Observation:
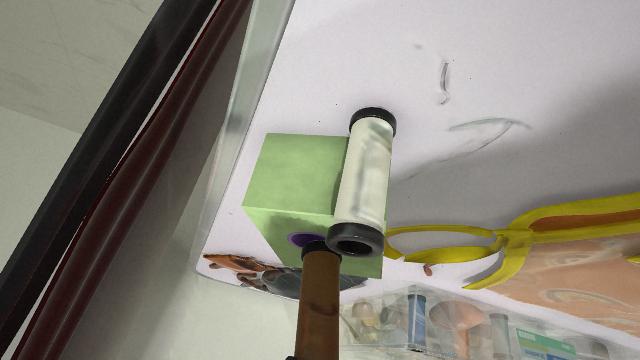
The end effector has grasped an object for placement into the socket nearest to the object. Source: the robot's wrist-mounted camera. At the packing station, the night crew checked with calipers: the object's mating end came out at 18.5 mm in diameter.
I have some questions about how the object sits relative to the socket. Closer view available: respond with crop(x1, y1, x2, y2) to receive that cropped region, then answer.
crop(240, 180, 420, 360)
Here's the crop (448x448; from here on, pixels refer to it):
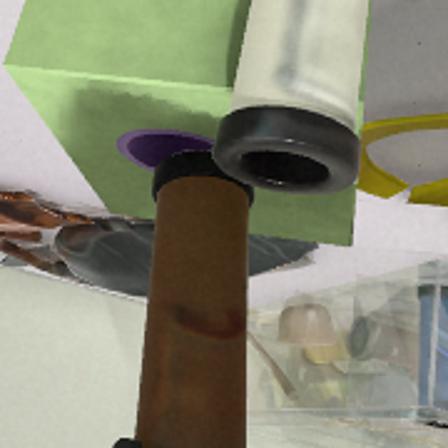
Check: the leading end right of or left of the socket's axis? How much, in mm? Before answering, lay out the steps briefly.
Leading end at (204, 175), socket at (183, 157)
Gap along the axis ≈ 2.9 mm
Pushed straight in, it lands at (207, 160)
Its miss has a component of 24.1 px right
Scale that way ≈ 5.41 px/mm
Offset = 24.1 / 5.41 = 4.5 mm
Final answer: 4.5 mm right
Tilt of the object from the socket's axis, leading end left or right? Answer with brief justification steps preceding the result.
Leading end at (204, 175)
30 mm back along its center line: (194, 344)
If it were straight, that would be at (172, 351)
The difference has a component of 20.0 px right
At about 6.28 px/mm, that's 20.0 / 6.28 = 3.2 mm
Its back end leans asin(3.2 / 30) = 6° that way, so its leading end points left
Final answer: left
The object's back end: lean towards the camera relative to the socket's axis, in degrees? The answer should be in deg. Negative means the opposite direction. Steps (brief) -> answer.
If it were straight, the object would be seen about 71° from end-on
It's seen about 59° from end-on
Its back end leans 71 - 59 = 12° closer to the camera, so its leading end points farther from the camera
Final answer: 12
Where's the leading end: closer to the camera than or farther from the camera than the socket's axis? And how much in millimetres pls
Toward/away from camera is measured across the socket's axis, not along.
0.7 mm closer
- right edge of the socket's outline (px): (239, 168)
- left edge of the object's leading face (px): (153, 170)
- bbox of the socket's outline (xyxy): [127, 133, 240, 178]
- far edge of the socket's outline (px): (180, 176)
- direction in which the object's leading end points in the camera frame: [0.05, -0.73, 0.68]
